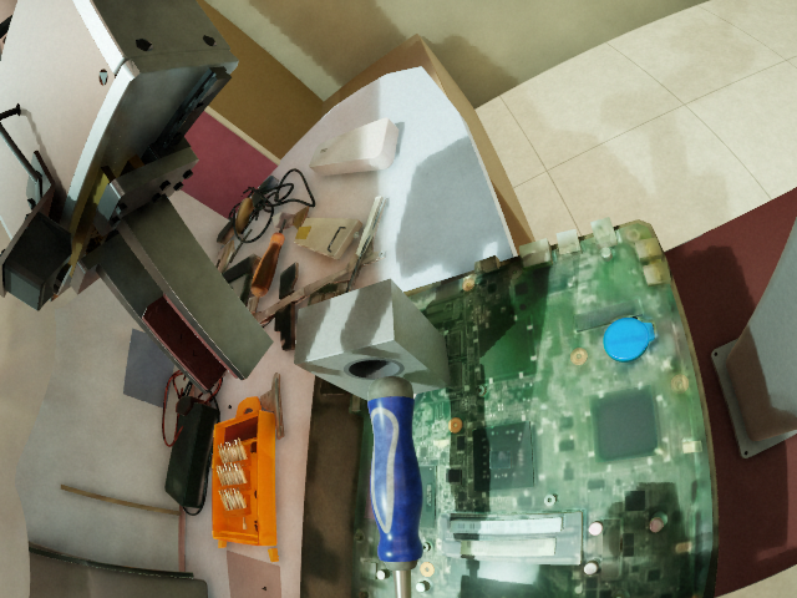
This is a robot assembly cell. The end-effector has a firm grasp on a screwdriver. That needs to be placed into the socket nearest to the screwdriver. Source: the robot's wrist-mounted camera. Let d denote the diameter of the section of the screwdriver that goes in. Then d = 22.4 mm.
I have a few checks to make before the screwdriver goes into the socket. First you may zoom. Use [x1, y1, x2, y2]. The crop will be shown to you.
[270, 280, 540, 550]
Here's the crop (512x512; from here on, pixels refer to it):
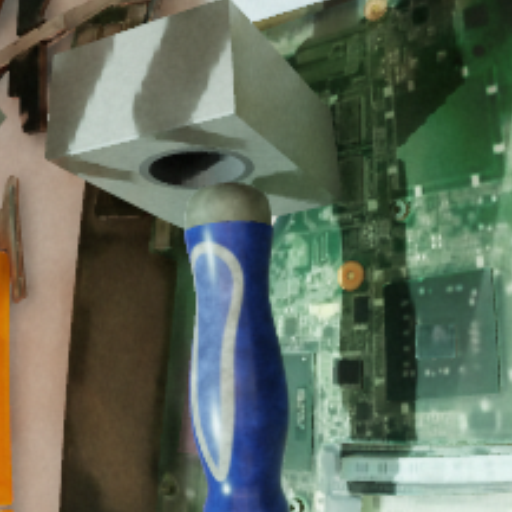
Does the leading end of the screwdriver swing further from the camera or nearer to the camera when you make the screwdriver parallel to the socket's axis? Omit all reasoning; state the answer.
further
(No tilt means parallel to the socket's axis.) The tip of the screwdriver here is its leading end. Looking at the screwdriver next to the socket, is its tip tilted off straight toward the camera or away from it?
Its tip is tilted off toward the camera.
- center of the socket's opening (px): (196, 170)
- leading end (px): (226, 186)
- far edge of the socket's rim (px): (198, 186)
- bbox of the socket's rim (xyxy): [148, 151, 244, 186]
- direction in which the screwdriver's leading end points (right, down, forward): [-0.06, -0.88, 0.47]
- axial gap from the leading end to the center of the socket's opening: 4 mm
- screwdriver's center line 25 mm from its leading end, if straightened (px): (231, 278)
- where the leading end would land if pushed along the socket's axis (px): (225, 171)
